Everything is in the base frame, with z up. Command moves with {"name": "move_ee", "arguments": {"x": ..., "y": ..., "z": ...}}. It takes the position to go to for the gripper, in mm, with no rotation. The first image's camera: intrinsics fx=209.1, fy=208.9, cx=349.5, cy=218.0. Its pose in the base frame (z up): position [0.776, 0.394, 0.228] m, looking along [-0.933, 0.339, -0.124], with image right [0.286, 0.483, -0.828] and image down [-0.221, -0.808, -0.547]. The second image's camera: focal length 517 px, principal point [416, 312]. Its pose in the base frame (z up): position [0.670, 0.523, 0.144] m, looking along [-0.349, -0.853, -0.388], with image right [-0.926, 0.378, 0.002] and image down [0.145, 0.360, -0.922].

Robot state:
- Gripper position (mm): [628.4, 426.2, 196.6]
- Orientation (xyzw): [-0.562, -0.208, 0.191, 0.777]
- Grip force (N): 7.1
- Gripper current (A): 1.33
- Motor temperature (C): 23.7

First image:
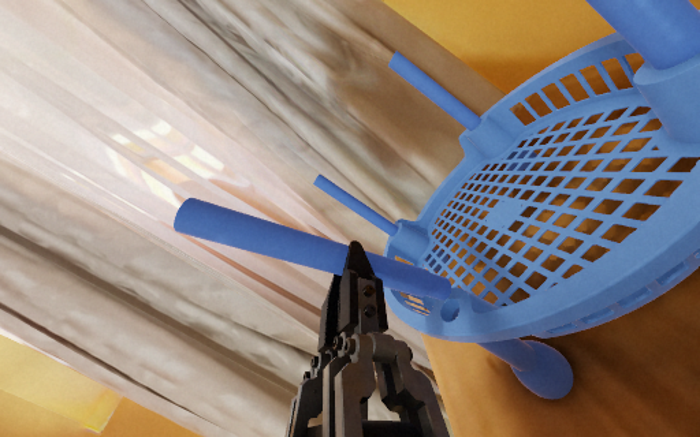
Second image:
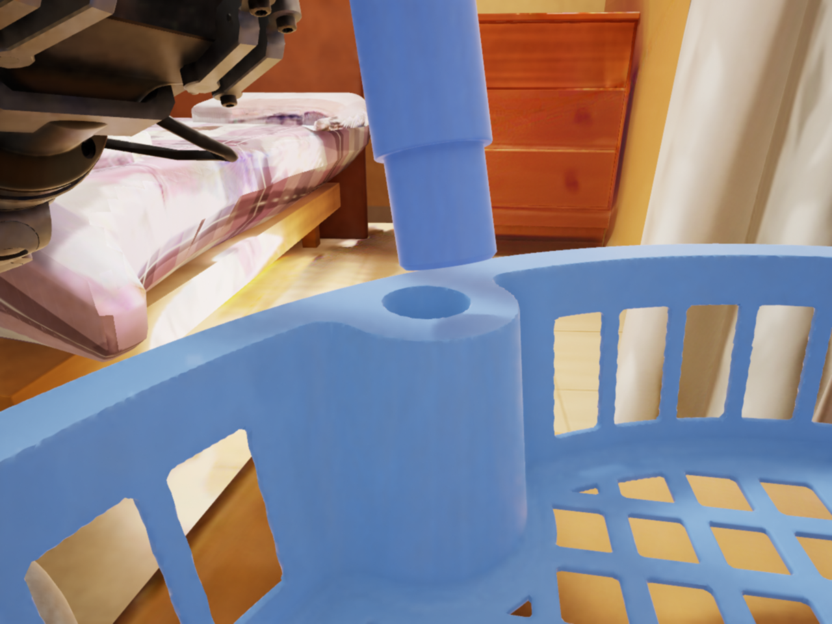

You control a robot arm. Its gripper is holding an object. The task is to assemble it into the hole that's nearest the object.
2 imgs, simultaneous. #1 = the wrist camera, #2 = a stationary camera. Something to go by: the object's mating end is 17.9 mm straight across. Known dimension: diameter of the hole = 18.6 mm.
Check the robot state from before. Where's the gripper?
[628.4, 426.2, 196.6]
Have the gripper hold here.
{"name": "move_ee", "arguments": {"x": 628.4, "y": 426.2, "z": 196.6}}
